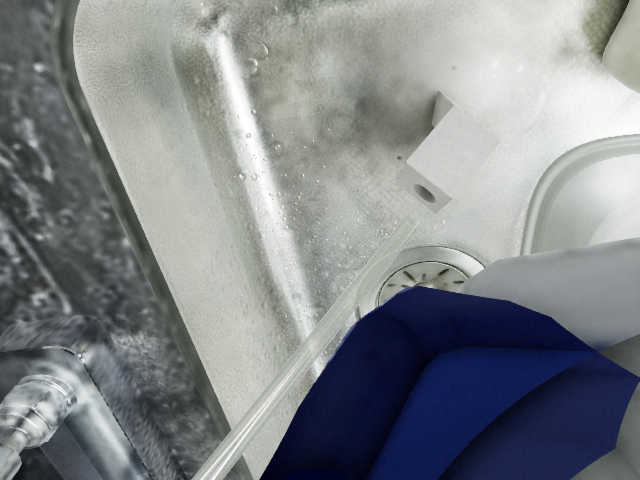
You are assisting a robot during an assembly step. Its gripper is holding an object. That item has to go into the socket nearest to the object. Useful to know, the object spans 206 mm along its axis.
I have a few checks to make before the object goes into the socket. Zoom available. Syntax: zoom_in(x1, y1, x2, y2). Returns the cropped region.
zoom_in(360, 180, 460, 280)
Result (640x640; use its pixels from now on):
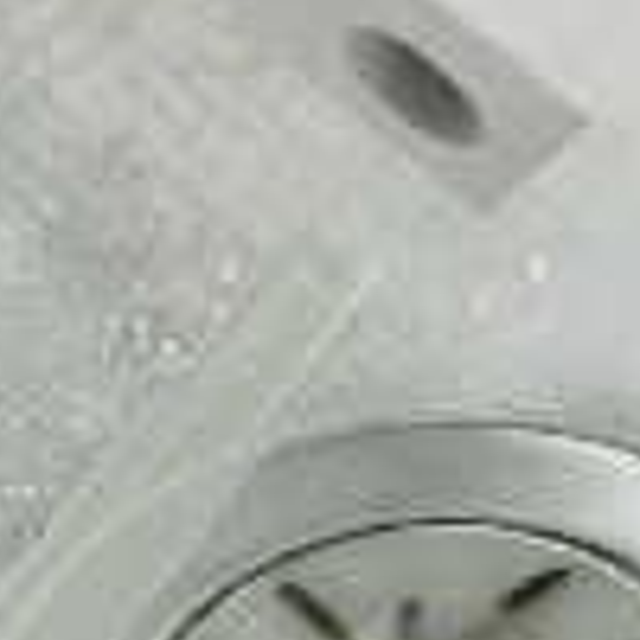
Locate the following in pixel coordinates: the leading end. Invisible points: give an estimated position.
(338, 264)
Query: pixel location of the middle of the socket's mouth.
(411, 87)
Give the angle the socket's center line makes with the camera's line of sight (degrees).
70°
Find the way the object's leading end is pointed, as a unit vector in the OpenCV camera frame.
[0.62, -0.69, 0.39]
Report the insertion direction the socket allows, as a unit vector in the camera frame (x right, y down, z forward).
[0.65, -0.75, 0.12]
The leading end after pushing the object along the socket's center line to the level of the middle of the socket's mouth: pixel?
(457, 122)
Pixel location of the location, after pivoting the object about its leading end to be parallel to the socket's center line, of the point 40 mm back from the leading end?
(46, 613)
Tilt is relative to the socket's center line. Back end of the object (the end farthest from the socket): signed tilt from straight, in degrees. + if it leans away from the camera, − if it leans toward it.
-16°
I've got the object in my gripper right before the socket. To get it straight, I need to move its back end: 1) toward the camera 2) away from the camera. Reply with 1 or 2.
2
